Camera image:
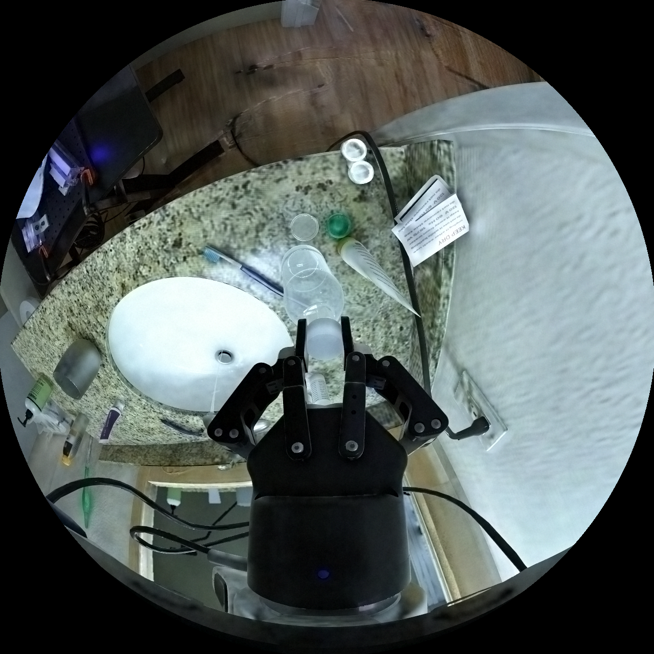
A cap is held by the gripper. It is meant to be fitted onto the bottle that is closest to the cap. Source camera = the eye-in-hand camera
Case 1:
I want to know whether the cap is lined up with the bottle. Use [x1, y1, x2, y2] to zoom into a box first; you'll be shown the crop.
[270, 290, 370, 390]
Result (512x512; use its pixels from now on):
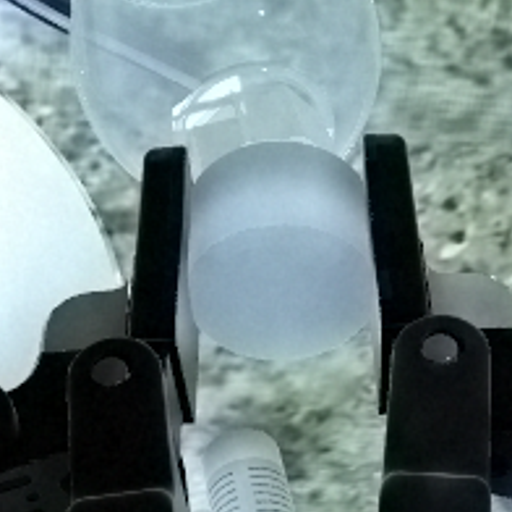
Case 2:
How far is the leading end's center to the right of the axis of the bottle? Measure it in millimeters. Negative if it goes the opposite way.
0
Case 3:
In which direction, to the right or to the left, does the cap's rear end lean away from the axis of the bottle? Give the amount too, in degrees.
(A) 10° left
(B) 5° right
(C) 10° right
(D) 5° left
A
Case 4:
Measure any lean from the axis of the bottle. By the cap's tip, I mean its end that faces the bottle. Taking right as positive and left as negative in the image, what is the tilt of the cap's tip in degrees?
10°
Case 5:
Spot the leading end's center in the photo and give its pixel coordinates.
(278, 214)
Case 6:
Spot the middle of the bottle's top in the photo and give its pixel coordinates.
(274, 198)
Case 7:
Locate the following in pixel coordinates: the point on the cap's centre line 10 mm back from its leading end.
(280, 258)
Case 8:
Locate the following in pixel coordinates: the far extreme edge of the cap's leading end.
(299, 279)
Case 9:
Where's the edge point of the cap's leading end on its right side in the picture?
(370, 196)
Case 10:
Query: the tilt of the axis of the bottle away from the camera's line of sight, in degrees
37°
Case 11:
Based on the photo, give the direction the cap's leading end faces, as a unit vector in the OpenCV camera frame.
[-0.03, -0.64, 0.77]
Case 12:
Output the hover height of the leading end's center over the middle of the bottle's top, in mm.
4 mm
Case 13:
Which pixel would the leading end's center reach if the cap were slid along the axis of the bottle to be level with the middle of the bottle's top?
(274, 198)
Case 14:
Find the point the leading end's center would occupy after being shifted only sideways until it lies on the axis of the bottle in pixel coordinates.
(279, 214)
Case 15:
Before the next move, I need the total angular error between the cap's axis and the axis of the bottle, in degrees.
10°
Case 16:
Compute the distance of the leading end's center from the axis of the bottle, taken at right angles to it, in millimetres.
0 mm
